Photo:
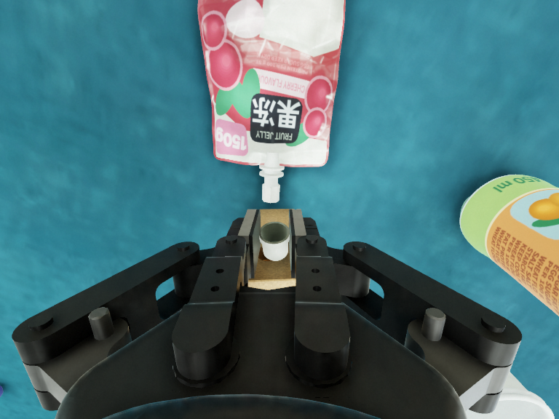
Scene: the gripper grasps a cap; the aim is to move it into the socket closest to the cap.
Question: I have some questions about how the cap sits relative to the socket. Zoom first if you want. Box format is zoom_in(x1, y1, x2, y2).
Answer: zoom_in(220, 190, 320, 290)
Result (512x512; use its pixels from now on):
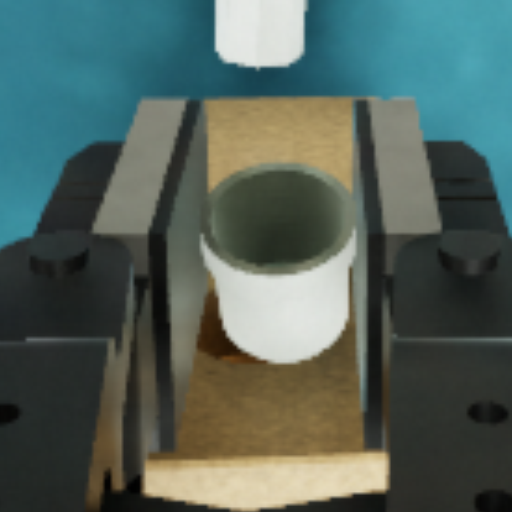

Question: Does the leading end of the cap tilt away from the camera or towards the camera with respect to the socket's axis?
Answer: away

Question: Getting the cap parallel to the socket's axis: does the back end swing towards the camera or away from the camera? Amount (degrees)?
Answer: 17° away

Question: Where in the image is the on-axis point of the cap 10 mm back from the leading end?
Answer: (281, 260)

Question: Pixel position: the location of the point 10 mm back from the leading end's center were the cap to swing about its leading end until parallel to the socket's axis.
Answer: (287, 243)

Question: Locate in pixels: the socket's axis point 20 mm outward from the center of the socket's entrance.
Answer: (255, 167)

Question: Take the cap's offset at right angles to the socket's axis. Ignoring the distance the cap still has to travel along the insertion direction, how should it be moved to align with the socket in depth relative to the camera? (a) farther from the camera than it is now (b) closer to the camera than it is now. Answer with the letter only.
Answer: a

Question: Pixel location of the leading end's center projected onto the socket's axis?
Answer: (253, 307)

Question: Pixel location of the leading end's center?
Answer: (285, 320)

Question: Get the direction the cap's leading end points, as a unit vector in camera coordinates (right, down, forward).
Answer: [0.04, 0.75, 0.65]

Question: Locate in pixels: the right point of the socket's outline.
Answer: (326, 323)

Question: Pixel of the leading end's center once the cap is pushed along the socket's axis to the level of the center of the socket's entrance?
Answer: (285, 335)

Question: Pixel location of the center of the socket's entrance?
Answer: (252, 321)

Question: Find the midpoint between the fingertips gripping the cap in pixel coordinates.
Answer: (278, 205)

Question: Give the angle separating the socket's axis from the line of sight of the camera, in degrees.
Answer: 57

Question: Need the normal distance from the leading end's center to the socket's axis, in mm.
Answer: 4.6

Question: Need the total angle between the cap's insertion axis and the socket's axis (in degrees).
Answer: 18
